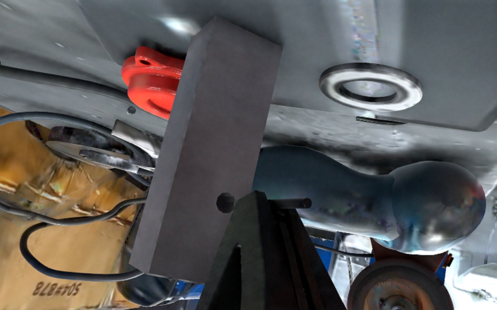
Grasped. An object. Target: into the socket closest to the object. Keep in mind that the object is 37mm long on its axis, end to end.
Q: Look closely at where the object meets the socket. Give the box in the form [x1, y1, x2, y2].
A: [170, 130, 310, 270]
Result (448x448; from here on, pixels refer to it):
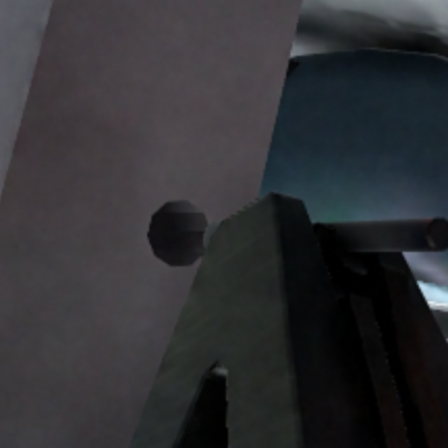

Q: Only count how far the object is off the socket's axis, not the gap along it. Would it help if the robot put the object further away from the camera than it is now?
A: Yes

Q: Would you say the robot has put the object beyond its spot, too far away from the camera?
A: No

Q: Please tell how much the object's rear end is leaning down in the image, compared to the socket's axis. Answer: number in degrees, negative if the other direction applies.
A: -1

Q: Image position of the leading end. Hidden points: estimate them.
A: (220, 239)

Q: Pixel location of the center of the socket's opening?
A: (179, 233)

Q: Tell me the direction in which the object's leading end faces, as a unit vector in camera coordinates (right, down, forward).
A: [-0.46, 0.11, 0.88]

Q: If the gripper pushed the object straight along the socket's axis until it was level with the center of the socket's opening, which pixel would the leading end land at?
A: (146, 237)
